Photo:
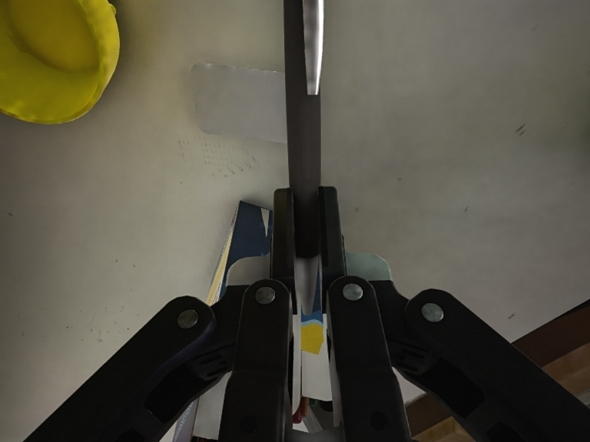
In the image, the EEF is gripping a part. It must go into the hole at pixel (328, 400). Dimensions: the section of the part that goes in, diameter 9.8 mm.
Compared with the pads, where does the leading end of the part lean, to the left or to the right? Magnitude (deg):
0°
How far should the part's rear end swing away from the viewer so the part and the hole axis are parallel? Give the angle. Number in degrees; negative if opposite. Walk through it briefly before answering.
If it were straight, the part would be seen about 35° from end-on
It's seen about 58° from end-on
Its rear end leans 58 - 35 = 23° away from the viewer, so its leading end points toward the viewer
Answer: -23
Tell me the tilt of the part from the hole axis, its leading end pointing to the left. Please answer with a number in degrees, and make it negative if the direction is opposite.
-4
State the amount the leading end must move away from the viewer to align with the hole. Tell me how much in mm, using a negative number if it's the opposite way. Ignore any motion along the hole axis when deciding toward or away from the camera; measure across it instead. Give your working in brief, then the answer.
Leading end at (307, 313), hole at (328, 400)
Gap along the axis ≈ 97.1 mm
Pushed straight in, it lands at (306, 418)
Its miss has a component of 20.3 px toward the viewer
Scale that way ≈ 1.85 px/mm
Offset = 20.3 / 1.85 = 11.0 mm
Answer: +11.0
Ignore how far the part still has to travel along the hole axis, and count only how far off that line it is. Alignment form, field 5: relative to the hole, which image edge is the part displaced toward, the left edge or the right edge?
Left edge
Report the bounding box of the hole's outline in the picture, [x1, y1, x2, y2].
[317, 389, 339, 411]
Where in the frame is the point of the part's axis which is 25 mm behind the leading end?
(305, 252)
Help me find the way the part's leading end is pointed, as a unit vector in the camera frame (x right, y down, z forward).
[0.03, 0.95, 0.30]
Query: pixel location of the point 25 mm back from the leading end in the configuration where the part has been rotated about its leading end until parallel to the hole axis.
(307, 269)
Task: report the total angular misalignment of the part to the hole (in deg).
23°
